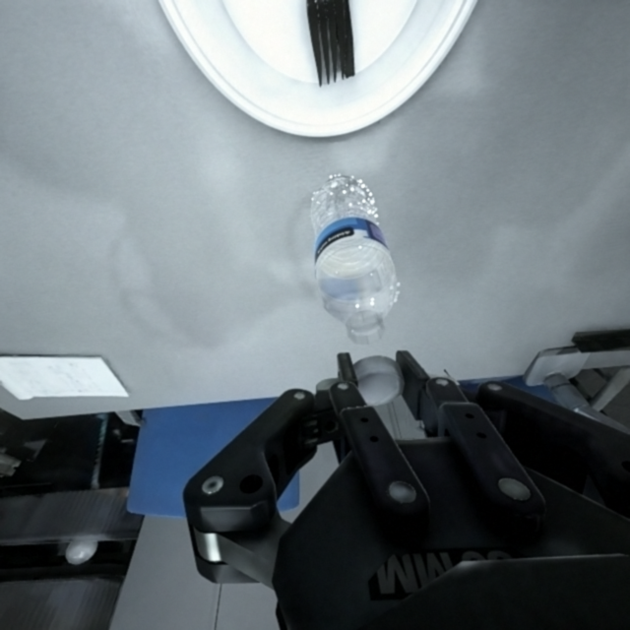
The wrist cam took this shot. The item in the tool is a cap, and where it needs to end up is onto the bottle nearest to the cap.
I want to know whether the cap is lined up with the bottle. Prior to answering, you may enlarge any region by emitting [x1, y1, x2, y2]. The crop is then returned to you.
[310, 280, 440, 410]
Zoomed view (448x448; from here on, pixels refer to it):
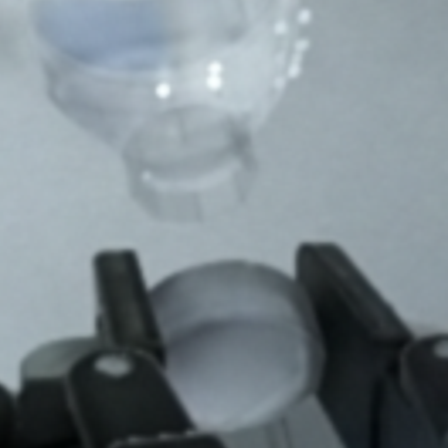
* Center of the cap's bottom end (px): (219, 318)
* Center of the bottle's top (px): (193, 185)
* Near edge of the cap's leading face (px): (207, 259)
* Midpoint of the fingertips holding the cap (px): (214, 299)
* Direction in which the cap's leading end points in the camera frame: [-0.02, -0.63, 0.78]
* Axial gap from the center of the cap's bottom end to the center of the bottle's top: 31.3 mm
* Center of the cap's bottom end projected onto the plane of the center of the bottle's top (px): (190, 176)
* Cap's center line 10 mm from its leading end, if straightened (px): (230, 372)
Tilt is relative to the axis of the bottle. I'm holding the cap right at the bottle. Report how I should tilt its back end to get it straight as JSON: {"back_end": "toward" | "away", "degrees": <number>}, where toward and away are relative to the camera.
{"back_end": "away", "degrees": 6}
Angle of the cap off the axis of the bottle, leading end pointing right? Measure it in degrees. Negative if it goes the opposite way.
-1
